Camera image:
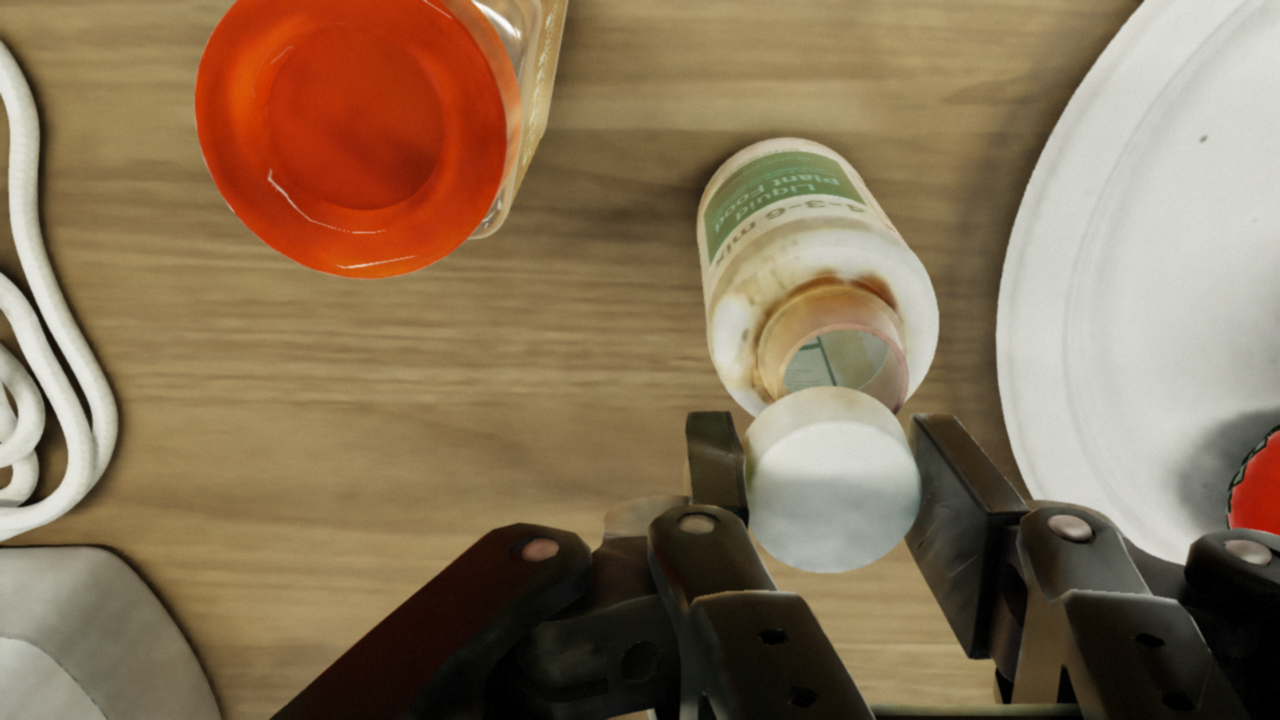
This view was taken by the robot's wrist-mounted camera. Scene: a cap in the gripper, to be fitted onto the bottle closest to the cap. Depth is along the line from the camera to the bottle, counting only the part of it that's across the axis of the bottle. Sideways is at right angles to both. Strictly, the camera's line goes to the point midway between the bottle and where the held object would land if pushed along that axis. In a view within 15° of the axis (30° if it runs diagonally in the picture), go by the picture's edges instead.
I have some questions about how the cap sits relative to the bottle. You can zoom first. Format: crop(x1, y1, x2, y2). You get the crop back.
crop(630, 250, 960, 580)
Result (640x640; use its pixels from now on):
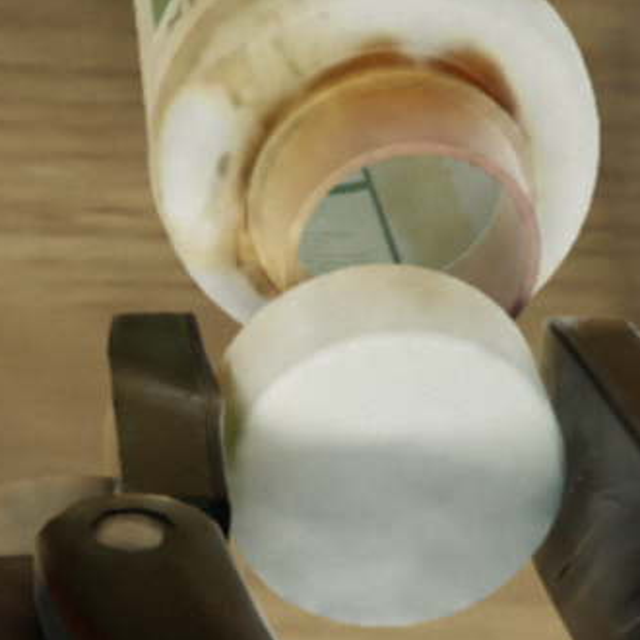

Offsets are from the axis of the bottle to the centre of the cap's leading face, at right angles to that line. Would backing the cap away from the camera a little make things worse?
Yes

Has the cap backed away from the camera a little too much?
Yes
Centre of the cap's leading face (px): (371, 411)
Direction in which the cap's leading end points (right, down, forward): [-0.01, -0.42, 0.91]

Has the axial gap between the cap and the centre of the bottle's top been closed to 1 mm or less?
No
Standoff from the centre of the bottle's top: 13.2 mm
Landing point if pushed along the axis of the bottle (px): (349, 335)
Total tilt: 1°
